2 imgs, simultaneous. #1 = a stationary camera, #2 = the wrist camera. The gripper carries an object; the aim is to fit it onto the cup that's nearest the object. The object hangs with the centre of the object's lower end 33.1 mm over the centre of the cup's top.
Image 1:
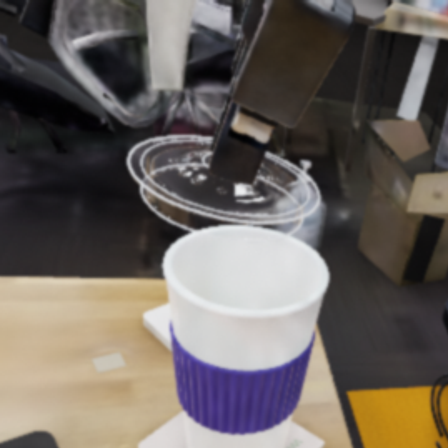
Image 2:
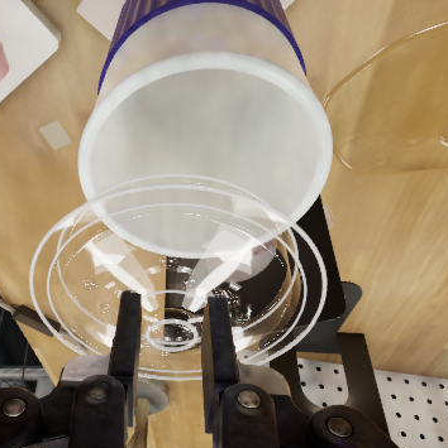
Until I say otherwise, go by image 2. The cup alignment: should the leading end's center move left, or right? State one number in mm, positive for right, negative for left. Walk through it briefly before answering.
Leading end at x=173, y=273, cup at x=200, y=179
Gap along the axis ≈ 33.1 mm
Pushed straight on, it lands at x=175, y=207
Its miss has a component of 24.9 px left
Scale that way ≈ 2.68 px/mm
Offset = 24.9 / 2.68 = 9.3 mm
=> +9.3
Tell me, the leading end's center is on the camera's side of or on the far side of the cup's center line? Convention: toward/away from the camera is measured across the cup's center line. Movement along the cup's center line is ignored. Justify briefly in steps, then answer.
Image 2: leading end at x=173, y=273, cup at x=200, y=179
Image 1: leading end at x=226, y=201, cup at x=249, y=264
Let g be the gap along the axis, d the offset away from image 2's camera, and s the offset to the right in image 2
s ≈ -9.3 mm
In image 2 it looks 31.1 mm out along the axis: 0.64 g + 0.77 d + 0.03 s = 31.1
In image 1 it looks 32.0 mm out along the axis: 0.84 g - 0.06 d - 0.54 s = 32.0
Solving: g = 33.1 mm, d = 13.3 mm
=> far side
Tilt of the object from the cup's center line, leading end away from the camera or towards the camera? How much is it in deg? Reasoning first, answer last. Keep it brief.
Leading end at x=173, y=273
20 mm back along its center line: x=172, y=318
If it were straight, that would be at x=172, y=321
The difference has a component of 3.1 px towards the camera
At about 1.69 px/mm, that's 3.1 / 1.69 = 1.8 mm
Its back end leans asin(1.8 / 20) = 5° that way, so its leading end points away from the camera
=> 5° away
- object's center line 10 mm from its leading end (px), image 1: x=228, y=183
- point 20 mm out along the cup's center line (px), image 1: x=251, y=233
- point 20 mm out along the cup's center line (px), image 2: x=201, y=218
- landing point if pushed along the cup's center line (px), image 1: x=224, y=254
